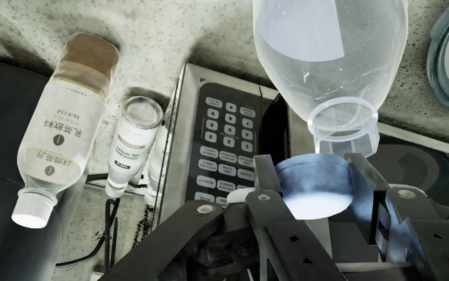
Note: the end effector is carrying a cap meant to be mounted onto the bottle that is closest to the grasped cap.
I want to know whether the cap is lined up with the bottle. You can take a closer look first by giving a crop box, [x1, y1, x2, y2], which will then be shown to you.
[180, 21, 440, 281]
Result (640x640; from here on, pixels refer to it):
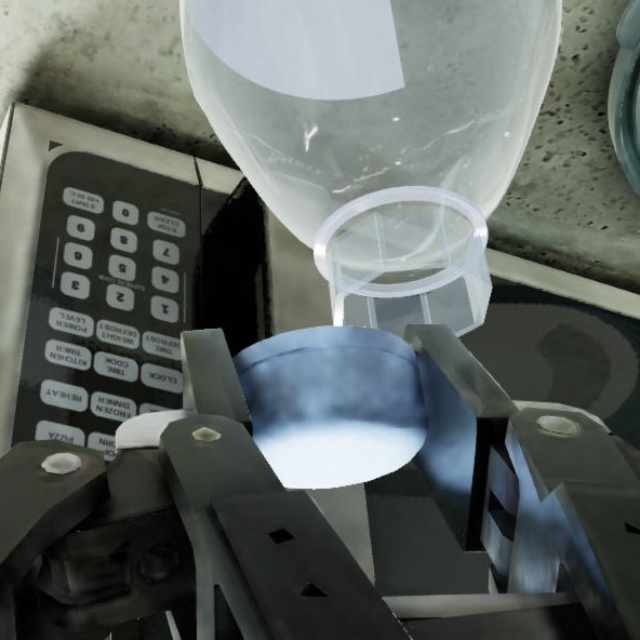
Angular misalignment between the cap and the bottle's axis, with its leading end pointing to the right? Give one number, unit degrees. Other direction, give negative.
-3
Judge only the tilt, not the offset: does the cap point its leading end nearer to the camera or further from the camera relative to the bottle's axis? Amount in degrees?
Nearer, 6 degrees
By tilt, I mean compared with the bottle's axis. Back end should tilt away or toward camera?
toward
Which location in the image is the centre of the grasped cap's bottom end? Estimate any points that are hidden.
[316, 371]
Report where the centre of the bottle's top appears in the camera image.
[410, 310]
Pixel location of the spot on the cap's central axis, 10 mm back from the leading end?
[324, 426]
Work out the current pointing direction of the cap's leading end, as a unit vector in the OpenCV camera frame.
[-0.02, -0.85, 0.53]
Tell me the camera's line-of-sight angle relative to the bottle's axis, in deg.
55 degrees
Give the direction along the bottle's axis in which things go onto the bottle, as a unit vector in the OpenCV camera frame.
[0.06, -0.80, 0.60]
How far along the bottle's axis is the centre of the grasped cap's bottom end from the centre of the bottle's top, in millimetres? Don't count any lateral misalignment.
11 mm
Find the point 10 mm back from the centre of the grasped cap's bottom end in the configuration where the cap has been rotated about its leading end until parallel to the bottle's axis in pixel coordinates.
[320, 423]
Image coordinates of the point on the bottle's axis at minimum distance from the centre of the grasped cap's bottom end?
[419, 363]
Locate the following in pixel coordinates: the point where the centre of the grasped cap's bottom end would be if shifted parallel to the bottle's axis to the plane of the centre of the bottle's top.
[311, 319]
